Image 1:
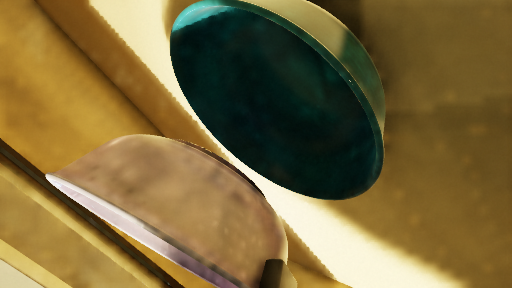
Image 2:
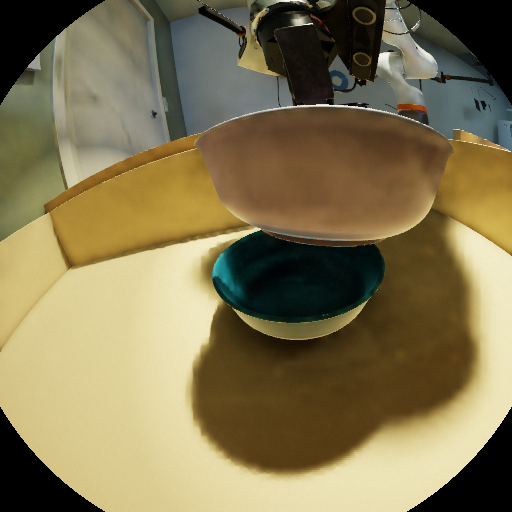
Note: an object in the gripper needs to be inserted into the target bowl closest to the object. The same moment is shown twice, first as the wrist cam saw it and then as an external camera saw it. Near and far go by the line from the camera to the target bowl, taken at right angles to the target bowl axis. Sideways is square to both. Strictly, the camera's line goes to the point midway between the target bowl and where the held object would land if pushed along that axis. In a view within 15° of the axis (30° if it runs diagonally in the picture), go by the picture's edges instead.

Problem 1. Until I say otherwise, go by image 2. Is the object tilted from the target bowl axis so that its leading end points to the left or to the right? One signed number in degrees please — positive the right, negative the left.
-5

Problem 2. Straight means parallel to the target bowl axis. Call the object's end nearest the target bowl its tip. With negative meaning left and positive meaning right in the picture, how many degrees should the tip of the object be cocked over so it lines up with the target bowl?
5°

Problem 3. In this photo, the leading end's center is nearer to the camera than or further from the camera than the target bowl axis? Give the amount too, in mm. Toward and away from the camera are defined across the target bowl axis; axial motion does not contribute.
21.7 mm nearer

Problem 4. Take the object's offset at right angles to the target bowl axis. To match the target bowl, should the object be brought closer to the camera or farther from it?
Farther

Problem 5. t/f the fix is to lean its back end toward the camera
true

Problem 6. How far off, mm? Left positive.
-16.6 mm

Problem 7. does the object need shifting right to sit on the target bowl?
no
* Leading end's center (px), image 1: (212, 179)
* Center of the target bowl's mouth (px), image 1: (260, 121)
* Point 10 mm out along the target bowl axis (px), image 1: (248, 134)
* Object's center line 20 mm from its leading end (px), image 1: (191, 212)
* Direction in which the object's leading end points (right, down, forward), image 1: [0.45, -0.76, 0.47]
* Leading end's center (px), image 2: (324, 223)
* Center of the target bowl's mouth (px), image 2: (297, 255)
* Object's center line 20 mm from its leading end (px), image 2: (325, 184)
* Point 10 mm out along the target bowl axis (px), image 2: (296, 242)
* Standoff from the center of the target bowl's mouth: 30.6 mm
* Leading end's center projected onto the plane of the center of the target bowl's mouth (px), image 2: (324, 273)
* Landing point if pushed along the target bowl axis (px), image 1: (246, 140)

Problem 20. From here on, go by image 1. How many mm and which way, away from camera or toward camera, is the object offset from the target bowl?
27.3 mm away from the camera.

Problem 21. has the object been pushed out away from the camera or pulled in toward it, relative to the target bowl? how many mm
pushed out away from the camera, 27.3 mm
